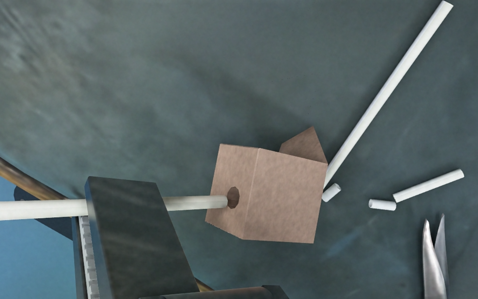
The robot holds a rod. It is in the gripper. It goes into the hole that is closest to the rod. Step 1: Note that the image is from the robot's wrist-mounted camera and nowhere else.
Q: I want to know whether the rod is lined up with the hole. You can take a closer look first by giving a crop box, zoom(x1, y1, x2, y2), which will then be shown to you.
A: zoom(150, 150, 250, 250)
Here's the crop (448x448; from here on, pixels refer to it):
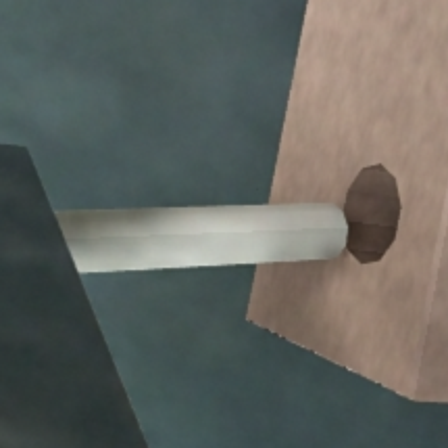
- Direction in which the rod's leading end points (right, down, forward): [0.74, 0.06, 0.67]

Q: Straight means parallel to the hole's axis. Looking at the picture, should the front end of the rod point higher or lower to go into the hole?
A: lower

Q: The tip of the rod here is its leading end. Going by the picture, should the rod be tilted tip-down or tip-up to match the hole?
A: tip-down
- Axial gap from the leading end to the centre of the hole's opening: 1 mm
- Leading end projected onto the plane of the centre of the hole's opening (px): (341, 232)
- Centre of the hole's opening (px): (370, 213)
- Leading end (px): (329, 230)

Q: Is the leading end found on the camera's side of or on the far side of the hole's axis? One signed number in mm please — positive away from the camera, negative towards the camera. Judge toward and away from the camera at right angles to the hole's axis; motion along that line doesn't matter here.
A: 4

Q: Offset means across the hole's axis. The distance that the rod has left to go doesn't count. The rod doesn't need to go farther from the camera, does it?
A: No, it doesn't.

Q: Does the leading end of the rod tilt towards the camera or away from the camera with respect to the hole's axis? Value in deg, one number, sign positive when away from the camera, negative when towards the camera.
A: 7

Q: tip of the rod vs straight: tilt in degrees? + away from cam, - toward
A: +7°
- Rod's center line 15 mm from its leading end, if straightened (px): (191, 213)
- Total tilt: 10°
